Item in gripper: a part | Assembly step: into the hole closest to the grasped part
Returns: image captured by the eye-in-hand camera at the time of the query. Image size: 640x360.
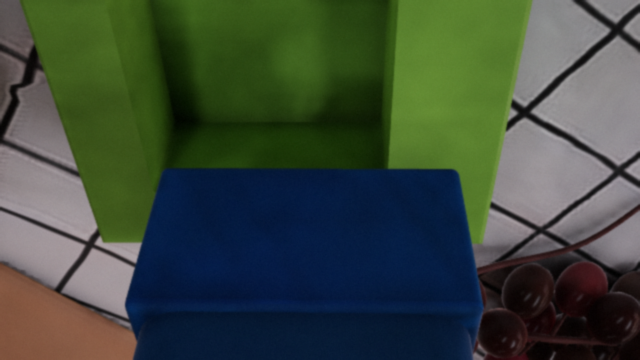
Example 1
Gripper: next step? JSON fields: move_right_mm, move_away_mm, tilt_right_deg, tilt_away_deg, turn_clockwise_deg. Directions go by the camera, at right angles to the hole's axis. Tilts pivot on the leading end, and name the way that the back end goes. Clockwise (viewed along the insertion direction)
{"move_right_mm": -16.2, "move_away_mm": -26.1, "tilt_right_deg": 0, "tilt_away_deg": 0, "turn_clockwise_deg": 0}
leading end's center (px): (312, 262)
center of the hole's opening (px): (260, 99)
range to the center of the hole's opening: 17.3 cm
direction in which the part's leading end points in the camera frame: [0.02, -0.68, 0.73]
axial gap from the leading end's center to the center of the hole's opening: 2.91 cm
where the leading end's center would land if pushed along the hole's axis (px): (315, 181)
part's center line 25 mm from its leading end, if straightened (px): (309, 350)
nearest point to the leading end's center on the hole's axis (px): (249, 178)
